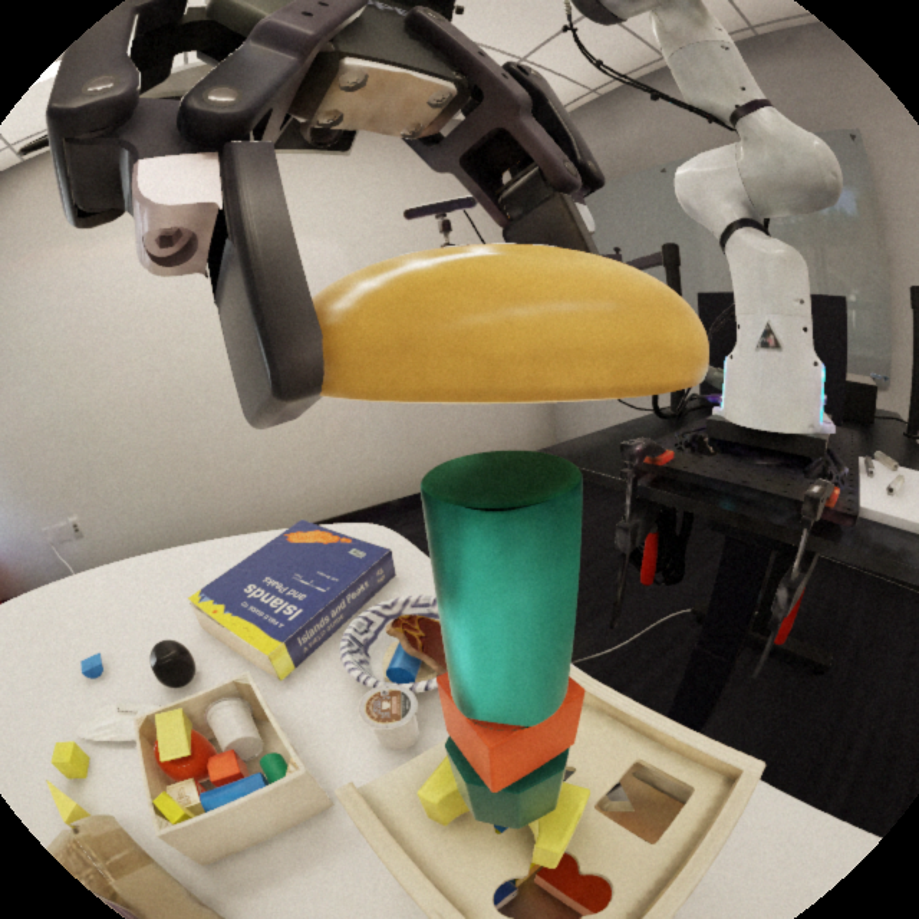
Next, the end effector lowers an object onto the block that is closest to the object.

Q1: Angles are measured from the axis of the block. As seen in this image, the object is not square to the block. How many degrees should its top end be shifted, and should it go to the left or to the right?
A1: 3.5 degrees, to the left
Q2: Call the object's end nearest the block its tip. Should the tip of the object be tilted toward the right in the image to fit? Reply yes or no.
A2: yes
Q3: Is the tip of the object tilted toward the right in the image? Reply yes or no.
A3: no
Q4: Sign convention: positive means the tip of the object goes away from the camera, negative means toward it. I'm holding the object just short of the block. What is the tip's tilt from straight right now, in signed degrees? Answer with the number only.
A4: 3.6
